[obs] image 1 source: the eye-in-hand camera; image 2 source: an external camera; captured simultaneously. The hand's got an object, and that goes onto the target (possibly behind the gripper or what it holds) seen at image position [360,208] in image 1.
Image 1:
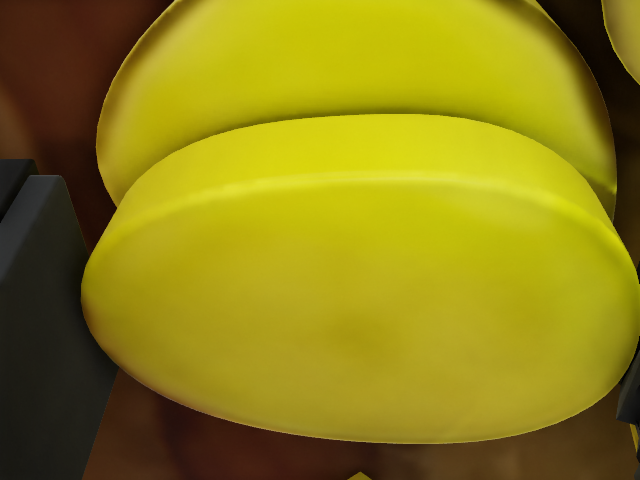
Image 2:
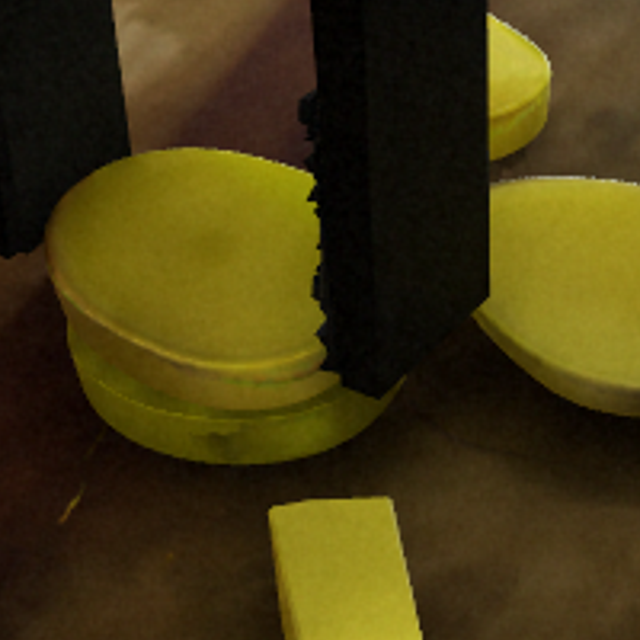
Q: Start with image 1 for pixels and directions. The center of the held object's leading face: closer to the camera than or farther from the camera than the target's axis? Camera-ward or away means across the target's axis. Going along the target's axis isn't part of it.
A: Farther

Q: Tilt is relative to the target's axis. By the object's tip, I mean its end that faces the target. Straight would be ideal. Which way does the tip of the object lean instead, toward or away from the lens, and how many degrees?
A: Toward the lens, 4°

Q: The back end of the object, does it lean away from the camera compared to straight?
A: Yes

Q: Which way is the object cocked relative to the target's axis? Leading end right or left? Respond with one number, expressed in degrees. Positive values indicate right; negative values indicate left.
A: -1
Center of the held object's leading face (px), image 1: [360, 262]
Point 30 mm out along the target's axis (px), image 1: [357, 443]
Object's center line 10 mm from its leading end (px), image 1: [360, 333]
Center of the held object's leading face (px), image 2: [218, 301]
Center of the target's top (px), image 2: [241, 299]
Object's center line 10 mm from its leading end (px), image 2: [209, 250]
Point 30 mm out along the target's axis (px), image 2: [222, 134]
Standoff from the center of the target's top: 3.1 mm
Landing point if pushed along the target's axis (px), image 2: [220, 317]
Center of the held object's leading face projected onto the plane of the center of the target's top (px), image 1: [361, 244]

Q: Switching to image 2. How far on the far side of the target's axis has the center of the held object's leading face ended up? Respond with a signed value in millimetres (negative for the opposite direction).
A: -3.9

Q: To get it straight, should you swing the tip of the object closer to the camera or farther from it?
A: closer

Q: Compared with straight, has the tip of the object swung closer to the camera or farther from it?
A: farther
